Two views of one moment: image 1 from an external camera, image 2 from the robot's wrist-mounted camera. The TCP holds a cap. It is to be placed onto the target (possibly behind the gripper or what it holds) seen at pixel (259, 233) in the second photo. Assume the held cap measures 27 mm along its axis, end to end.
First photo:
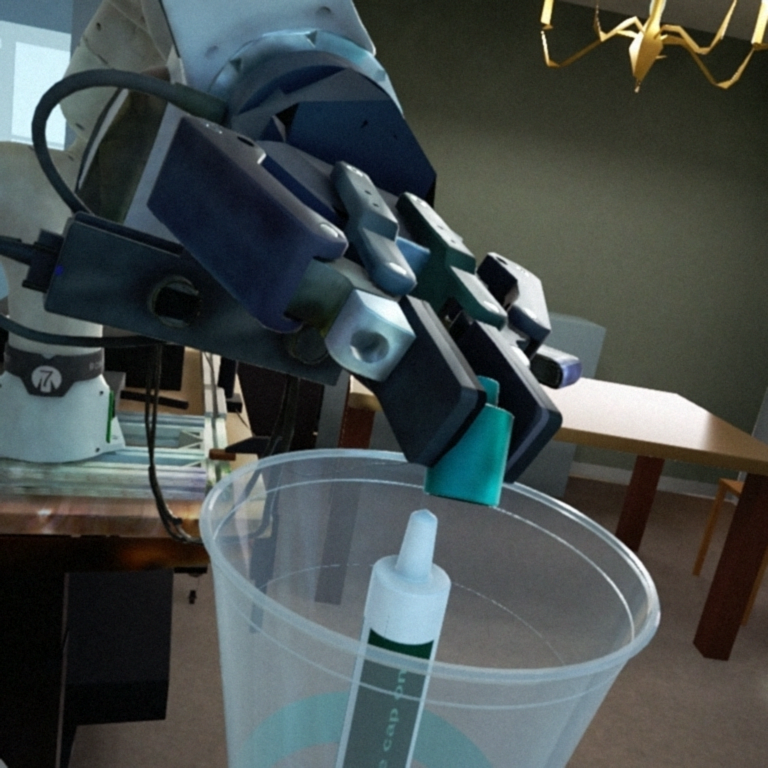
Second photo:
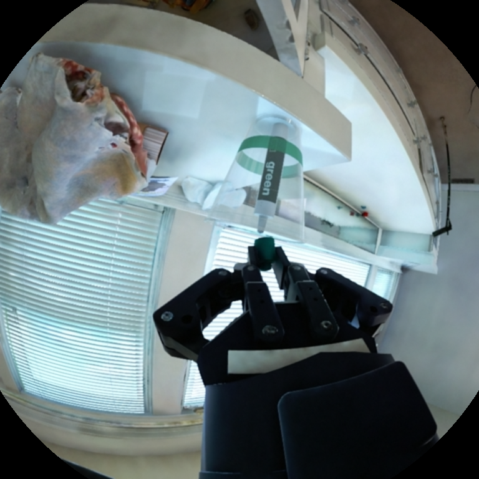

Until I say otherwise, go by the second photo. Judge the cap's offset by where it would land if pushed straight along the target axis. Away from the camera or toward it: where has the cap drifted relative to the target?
Away from it
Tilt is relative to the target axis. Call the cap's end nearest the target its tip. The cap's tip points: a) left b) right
a
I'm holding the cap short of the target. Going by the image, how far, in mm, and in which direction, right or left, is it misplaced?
4.8 mm, right
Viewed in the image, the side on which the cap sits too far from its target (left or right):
Right
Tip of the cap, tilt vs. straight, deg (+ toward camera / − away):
-19°
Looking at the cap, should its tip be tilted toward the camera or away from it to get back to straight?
toward
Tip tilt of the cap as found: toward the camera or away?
As found, the tip is tilted 19° away from the camera.
